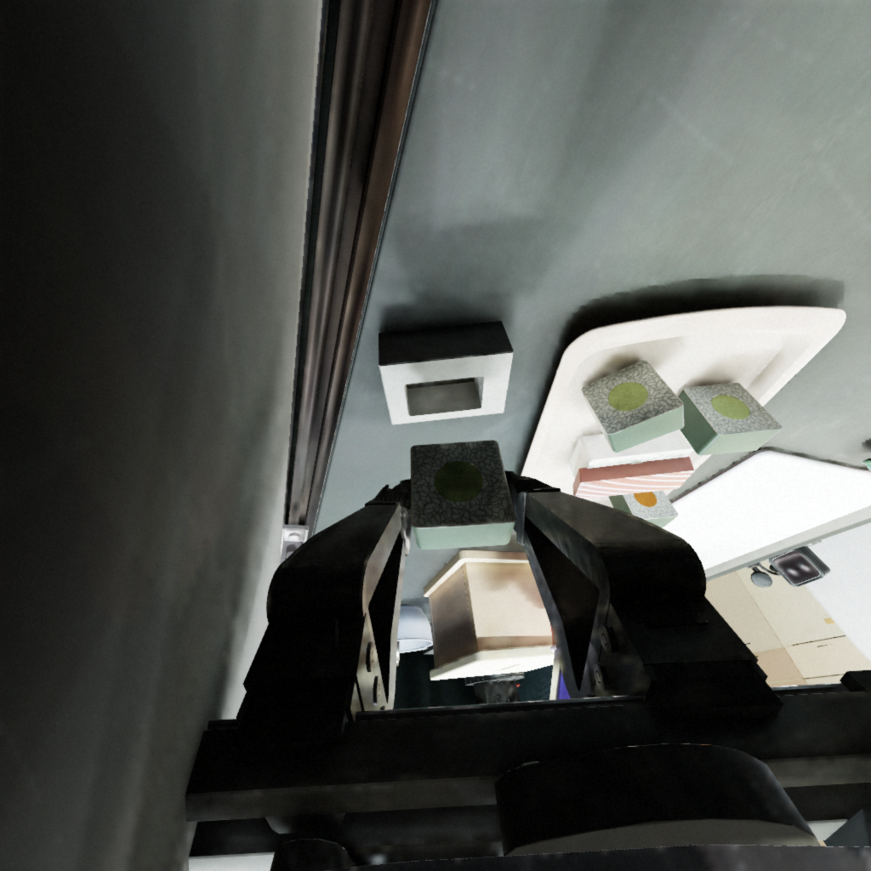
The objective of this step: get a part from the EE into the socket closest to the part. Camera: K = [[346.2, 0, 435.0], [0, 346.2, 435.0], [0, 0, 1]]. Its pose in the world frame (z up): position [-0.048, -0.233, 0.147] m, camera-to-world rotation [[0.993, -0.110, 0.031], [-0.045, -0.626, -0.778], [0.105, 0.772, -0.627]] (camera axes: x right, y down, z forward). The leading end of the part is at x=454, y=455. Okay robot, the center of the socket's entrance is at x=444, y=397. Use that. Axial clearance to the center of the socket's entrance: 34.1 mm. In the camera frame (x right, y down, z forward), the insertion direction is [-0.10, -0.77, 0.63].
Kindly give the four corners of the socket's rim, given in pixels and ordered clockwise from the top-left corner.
x=403, y=384, x=484, y=376, x=481, y=408, x=408, y=416

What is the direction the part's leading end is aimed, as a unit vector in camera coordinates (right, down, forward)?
[-0.04, -0.79, 0.62]

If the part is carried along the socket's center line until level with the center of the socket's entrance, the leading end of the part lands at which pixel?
x=444, y=400

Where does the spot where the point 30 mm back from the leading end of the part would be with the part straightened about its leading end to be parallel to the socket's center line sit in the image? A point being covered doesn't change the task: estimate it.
x=464, y=518

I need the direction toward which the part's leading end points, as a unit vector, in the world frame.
[0.06, 0.01, -1.00]

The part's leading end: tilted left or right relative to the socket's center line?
right

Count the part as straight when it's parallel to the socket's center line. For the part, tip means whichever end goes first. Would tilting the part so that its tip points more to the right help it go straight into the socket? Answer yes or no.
no

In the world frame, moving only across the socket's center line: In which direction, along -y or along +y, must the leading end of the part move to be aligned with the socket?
+y

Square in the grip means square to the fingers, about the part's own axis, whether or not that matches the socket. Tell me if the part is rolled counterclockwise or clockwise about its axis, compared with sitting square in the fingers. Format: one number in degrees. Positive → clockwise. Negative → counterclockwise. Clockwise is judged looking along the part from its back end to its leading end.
-1

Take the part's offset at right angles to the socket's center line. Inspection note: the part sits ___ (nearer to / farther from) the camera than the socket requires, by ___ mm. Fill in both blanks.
Farther from, 2 mm

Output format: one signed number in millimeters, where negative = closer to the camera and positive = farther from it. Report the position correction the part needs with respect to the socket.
-2

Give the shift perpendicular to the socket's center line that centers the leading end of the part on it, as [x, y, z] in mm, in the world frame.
[0.0, 2.5, 0.0]
